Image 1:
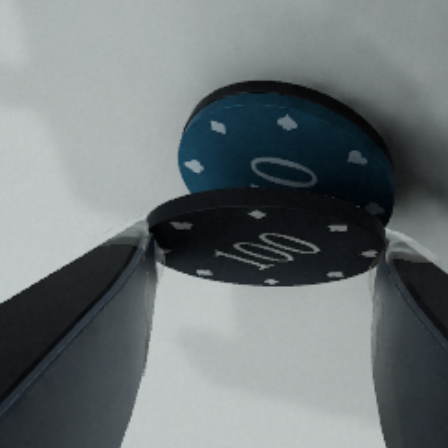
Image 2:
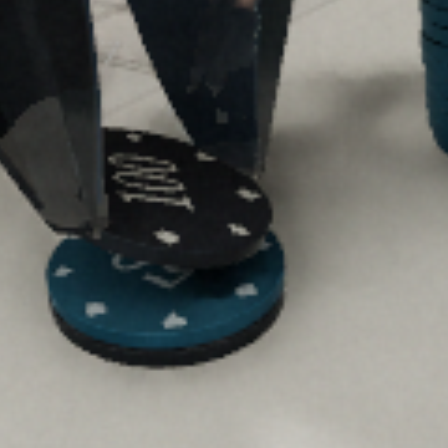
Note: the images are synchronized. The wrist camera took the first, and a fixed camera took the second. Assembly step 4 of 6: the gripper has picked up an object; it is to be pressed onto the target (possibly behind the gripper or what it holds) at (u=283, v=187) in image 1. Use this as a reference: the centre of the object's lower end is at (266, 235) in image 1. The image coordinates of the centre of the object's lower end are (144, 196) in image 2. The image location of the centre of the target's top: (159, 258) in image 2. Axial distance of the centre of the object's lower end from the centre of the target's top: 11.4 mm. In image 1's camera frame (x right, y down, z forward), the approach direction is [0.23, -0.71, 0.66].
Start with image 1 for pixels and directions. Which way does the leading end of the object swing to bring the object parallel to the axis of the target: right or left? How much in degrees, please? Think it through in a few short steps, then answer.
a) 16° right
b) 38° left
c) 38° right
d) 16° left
Leading end at (266, 235)
10 mm back along its center line: (263, 296)
If it were straight, that would be at (247, 287)
The difference has a component of 17.8 px right
At about 6.53 px/mm, that's 17.8 / 6.53 = 2.7 mm
Its tail end leans asin(2.7 / 10) = 16° that way, so its leading end points left
Answer: a

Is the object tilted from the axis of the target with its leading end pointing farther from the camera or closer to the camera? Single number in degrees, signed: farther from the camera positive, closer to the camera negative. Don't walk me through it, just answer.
-13

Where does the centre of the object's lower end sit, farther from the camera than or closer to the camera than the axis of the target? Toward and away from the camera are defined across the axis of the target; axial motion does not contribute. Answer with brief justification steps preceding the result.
Image 1: leading end at (266, 235), target at (283, 187)
Image 2: leading end at (144, 196), target at (159, 258)
Let g be the gap along the axis, d the offset away from image 1's camera, and s the offset to the right in image 1
s ≈ 0.0 mm
In image 1 it looks 8.1 mm out along the axis: 0.79 g + 0.61 d = 8.1
In image 2 it looks 10.1 mm out along the axis: 0.82 g - 0.44 d + 0.35 s = 10.1
Solving: g = 11.5 mm, d = -1.6 mm
Answer: Closer
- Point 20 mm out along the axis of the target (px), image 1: (248, 284)
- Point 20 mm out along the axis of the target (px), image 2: (145, 152)
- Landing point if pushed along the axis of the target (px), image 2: (152, 254)
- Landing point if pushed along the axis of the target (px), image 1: (285, 182)

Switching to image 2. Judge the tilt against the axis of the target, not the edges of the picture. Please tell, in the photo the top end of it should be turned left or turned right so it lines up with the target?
left

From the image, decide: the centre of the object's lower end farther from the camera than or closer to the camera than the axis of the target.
Farther

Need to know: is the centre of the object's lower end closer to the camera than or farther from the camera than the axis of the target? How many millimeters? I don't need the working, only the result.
Farther, 1.2 mm
